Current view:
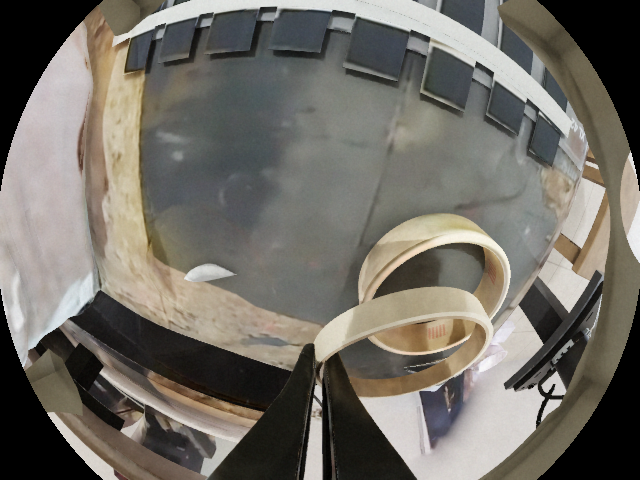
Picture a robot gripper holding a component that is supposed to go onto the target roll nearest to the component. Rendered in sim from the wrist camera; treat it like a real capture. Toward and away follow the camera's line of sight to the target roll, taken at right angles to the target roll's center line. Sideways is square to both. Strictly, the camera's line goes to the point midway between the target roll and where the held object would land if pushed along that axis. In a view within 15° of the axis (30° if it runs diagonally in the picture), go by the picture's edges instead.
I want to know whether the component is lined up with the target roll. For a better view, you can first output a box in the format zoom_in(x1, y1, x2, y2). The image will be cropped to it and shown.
zoom_in(200, 120, 560, 480)
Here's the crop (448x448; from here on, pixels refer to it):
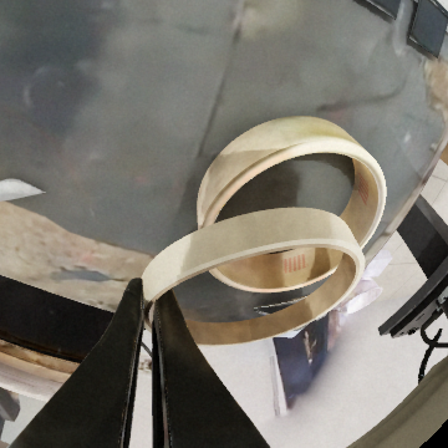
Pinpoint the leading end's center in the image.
(251, 285)
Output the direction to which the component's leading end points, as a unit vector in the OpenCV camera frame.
[0.04, -0.54, 0.84]
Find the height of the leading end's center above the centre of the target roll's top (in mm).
18.6 mm
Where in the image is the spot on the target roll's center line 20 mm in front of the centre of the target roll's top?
(313, 270)
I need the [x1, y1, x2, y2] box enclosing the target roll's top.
[198, 141, 385, 293]
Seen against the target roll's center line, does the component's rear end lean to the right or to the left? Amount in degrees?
Right, 1.5 deg
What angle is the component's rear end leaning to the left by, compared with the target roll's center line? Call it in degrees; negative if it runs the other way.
-1.5
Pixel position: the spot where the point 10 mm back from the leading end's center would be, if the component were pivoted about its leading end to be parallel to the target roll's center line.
(254, 306)
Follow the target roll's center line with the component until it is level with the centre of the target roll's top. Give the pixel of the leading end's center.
(245, 250)
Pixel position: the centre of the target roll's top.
(300, 235)
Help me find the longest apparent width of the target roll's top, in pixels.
201 px
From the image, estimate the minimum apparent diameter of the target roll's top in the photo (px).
134 px
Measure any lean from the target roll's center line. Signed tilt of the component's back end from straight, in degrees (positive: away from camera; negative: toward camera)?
+6.5°
